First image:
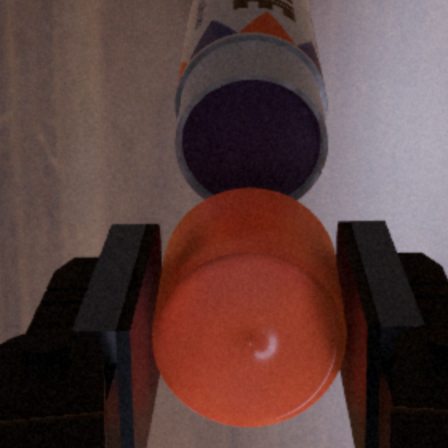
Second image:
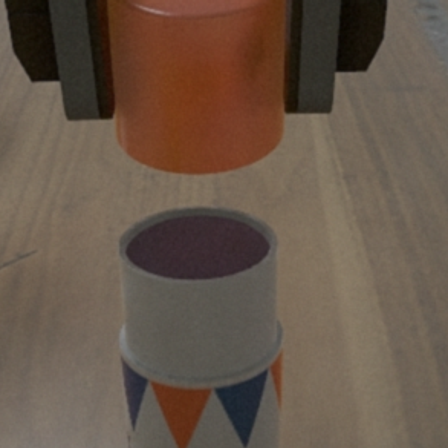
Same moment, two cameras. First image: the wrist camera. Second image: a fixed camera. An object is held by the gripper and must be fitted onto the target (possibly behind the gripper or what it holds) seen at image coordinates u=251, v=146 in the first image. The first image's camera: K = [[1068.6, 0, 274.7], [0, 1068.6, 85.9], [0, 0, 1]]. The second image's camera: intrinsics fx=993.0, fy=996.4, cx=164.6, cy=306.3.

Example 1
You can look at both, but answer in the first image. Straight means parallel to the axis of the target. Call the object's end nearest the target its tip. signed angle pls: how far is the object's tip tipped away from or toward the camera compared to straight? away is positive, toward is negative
+8.2°
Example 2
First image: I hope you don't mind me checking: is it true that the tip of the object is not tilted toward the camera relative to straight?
Yes
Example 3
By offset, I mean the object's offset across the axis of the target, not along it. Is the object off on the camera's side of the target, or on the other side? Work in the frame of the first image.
the other side
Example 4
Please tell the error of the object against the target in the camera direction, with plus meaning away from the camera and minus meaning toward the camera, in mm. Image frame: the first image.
+15.8 mm
